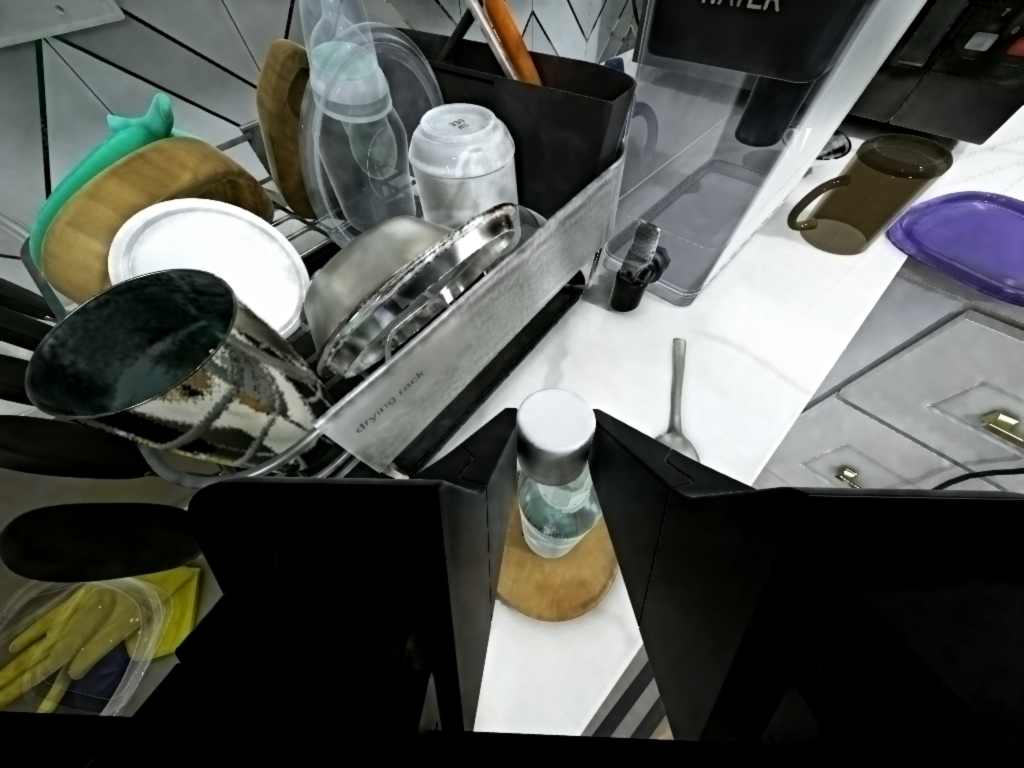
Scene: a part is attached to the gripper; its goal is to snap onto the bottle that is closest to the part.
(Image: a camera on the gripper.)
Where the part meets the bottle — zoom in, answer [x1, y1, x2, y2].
[470, 370, 620, 520]
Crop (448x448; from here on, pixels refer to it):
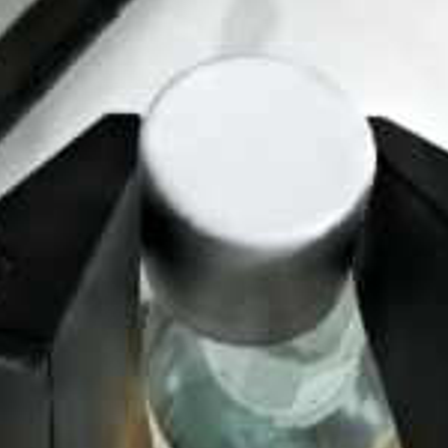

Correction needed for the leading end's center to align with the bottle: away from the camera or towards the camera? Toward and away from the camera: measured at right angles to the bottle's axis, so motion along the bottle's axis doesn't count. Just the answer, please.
towards

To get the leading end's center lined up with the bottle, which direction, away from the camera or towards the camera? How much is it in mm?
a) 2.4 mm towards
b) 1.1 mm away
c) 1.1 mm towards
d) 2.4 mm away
a

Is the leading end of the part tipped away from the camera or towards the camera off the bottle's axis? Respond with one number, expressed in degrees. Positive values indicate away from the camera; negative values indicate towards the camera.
-10

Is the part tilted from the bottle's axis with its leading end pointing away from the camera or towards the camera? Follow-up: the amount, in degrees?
10° towards

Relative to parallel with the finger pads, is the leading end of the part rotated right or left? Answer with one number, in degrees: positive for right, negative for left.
1

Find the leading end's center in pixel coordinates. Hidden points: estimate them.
(244, 250)

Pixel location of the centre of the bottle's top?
(295, 298)

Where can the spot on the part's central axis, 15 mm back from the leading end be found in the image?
(252, 174)

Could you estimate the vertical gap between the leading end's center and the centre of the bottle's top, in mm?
4.2

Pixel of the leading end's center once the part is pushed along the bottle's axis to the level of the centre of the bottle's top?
(242, 262)
